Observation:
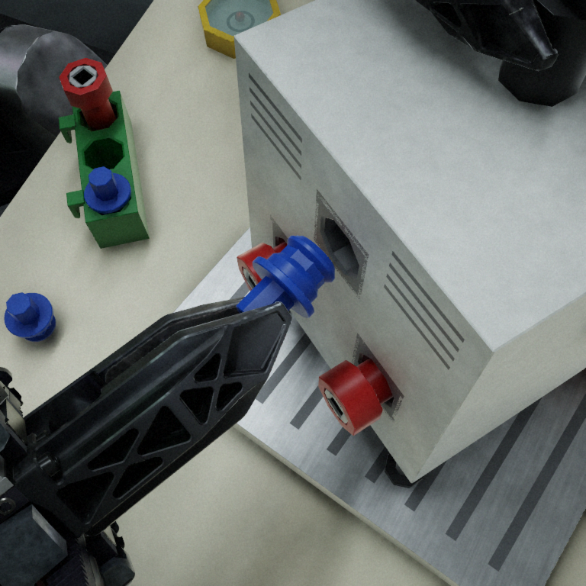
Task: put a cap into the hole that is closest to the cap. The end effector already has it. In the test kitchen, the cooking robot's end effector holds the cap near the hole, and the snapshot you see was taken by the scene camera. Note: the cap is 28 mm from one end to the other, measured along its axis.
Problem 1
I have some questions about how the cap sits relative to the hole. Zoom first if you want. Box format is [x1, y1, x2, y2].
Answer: [220, 100, 430, 310]
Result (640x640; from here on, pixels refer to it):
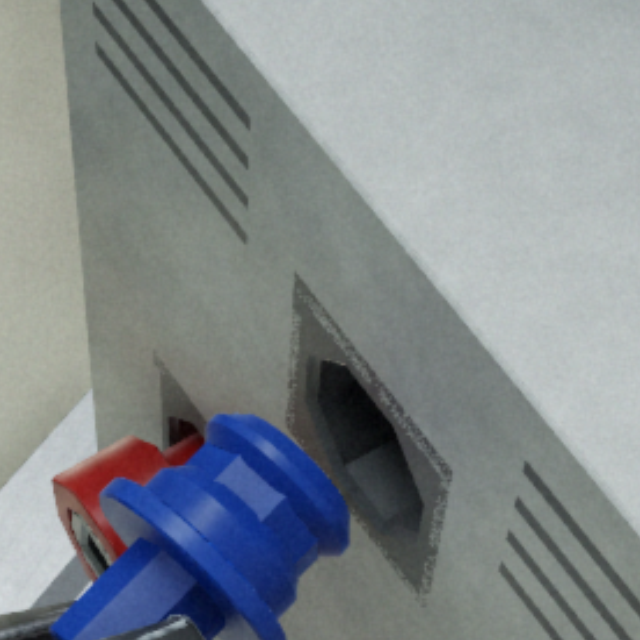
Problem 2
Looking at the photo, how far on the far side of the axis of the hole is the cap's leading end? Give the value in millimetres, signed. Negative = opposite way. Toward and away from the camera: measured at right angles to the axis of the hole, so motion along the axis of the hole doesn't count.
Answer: -9.2
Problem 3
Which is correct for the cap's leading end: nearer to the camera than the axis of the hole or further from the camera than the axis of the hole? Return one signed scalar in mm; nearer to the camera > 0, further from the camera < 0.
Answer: +9.2
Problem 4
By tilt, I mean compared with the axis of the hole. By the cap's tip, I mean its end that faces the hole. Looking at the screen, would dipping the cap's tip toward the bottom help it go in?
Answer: Yes
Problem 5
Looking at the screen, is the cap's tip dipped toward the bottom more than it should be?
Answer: No
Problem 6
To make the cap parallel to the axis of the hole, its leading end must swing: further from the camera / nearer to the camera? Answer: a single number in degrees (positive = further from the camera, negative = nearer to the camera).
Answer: +4
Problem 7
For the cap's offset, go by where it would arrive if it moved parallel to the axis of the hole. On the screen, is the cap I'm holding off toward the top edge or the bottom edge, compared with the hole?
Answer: top
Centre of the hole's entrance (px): (363, 448)
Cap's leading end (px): (294, 467)
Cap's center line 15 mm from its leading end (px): (186, 577)
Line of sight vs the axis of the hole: 70 degrees
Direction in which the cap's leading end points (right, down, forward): [0.69, -0.70, 0.17]
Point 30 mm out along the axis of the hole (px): (109, 587)
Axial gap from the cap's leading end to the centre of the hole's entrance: 10.4 mm
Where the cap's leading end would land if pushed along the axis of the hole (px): (384, 419)
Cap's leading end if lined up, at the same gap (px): (278, 495)
